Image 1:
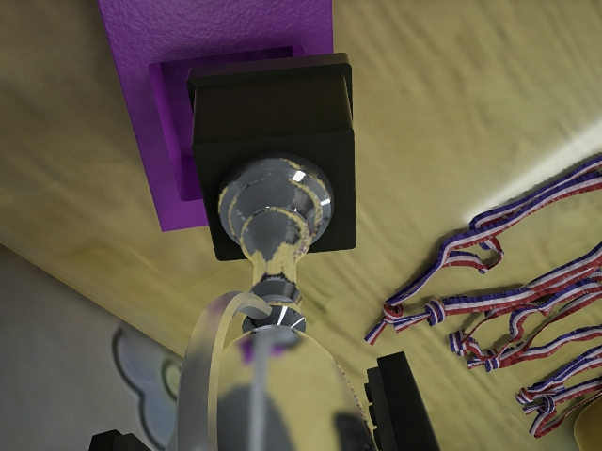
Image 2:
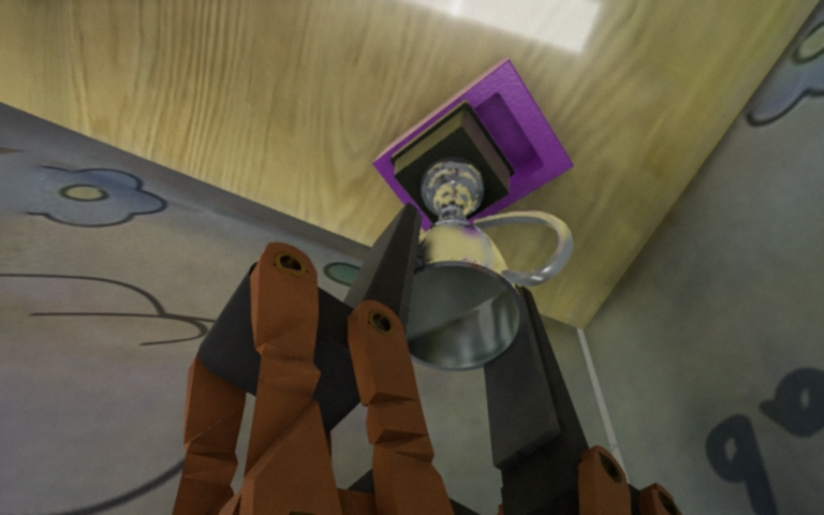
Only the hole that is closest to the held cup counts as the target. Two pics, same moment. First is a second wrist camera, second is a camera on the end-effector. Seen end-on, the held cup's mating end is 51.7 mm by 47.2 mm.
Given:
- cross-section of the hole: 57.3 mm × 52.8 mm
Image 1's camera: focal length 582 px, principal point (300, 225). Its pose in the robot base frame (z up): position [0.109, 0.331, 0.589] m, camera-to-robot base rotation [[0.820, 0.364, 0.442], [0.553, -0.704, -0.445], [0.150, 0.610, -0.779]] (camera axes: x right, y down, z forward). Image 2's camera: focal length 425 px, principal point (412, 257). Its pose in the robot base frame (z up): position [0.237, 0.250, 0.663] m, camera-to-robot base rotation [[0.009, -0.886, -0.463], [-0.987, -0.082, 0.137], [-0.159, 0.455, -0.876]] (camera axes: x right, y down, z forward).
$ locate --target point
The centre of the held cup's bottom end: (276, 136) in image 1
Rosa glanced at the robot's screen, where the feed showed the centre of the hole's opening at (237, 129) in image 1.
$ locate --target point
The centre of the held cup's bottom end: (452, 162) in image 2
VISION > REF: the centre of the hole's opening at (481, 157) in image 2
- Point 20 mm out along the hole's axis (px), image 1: (241, 157)
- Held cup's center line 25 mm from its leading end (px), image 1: (279, 180)
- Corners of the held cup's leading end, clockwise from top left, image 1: (187, 66), (348, 51), (351, 194), (216, 207)
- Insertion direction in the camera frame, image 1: [-0.15, -0.61, 0.78]
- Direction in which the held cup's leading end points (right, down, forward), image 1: [-0.06, -0.63, 0.78]
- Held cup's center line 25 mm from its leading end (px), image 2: (451, 178)
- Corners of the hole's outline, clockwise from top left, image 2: (419, 148), (498, 90), (545, 165), (466, 214)
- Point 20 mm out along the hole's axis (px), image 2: (480, 165)
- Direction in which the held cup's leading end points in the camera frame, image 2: [0.10, -0.52, 0.85]
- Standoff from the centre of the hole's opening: 27.5 mm
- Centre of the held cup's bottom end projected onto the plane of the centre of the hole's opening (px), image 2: (455, 150)
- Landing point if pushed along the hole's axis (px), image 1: (267, 98)
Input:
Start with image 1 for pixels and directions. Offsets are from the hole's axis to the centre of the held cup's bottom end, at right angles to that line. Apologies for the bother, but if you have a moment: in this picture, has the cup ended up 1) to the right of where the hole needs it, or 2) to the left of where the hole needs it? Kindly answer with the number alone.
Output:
1
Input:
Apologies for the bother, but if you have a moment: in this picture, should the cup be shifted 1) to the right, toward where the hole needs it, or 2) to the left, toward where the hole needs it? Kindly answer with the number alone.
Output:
2
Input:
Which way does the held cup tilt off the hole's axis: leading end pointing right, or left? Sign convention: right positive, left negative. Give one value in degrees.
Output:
+5
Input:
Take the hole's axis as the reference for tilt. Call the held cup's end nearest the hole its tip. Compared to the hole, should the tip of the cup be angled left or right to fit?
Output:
Left.
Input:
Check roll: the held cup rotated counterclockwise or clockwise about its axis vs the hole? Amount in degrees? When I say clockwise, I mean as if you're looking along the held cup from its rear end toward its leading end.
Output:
0°
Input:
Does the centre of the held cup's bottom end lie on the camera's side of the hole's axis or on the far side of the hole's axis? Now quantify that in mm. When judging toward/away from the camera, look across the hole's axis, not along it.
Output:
9.9 mm to the camera's side
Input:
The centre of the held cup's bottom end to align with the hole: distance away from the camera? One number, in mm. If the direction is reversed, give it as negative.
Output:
+9.9
